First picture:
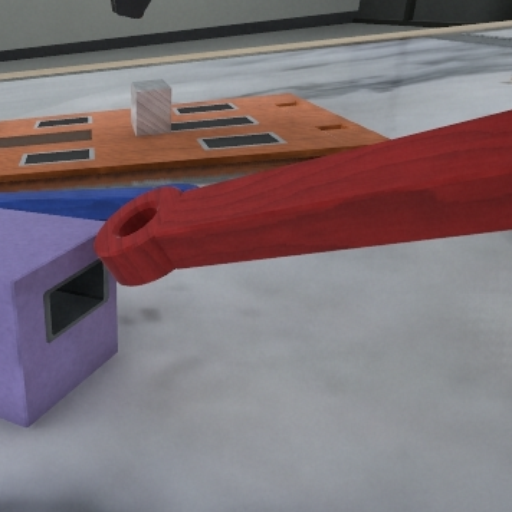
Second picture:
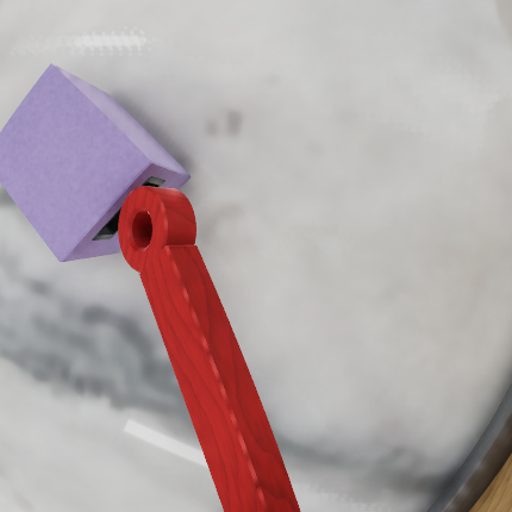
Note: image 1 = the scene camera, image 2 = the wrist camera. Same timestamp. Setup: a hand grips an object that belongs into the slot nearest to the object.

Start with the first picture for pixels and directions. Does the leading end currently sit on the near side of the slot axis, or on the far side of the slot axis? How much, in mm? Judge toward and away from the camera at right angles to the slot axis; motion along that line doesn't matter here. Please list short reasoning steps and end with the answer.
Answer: The first picture: leading end at (112, 242), slot at (78, 297)
The second picture: leading end at (141, 196), slot at (129, 209)
Let g be the gap along the axis, d the offset away from the first picture's camera, and s the offset downward in the first picture
s ≈ -13.8 mm
In the first picture it looks 4.8 mm out along the axis: 0.86 g + 0.51 d + 0.03 s = 4.8
In the second picture it looks 5.0 mm across the axis (right is positive): 0.99 d - 0.12 s = 5.0
Solving: g = 4.1 mm, d = 3.4 mm
Answer: 3.4 mm to the far side

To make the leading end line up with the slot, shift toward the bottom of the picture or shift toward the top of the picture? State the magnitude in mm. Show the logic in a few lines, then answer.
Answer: Leading end at (112, 242), slot at (78, 297)
Gap along the axis ≈ 4.1 mm
Pushed straight in, it lands at (97, 240)
Its miss has a component of 58.7 px toward the top of the picture
Scale that way ≈ 4.26 px/mm
Offset = 58.7 / 4.26 = 13.8 mm
Answer: 13.8 mm down

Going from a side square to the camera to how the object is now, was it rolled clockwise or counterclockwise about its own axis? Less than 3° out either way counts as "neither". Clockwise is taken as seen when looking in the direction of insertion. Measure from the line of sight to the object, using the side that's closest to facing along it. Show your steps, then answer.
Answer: Across its leading end, its midline runs from (100, 226) to (123, 258)
Square to the camera, that would run from (108, 221) to (115, 264)
So it's rolled about 35° counterclockwise
Answer: Counterclockwise

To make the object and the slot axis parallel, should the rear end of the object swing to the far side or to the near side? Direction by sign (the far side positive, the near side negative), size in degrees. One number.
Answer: +19

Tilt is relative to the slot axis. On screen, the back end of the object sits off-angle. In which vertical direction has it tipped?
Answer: Up

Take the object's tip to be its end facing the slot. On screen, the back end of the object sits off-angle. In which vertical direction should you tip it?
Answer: Down

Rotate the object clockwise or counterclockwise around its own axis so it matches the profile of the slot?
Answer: Clockwise

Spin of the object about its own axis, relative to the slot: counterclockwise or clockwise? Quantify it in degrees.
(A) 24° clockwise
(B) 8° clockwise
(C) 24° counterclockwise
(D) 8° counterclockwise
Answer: C
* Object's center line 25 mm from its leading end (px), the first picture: (199, 226)
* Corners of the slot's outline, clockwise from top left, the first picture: (49, 293), (103, 260), (104, 299), (52, 336)
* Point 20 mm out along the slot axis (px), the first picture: (156, 313)
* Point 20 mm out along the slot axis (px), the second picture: (171, 258)
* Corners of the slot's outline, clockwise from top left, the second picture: (146, 181), (160, 185), (113, 234), (97, 235)
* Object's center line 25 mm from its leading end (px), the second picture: (174, 276)
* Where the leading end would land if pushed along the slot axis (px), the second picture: (132, 186)
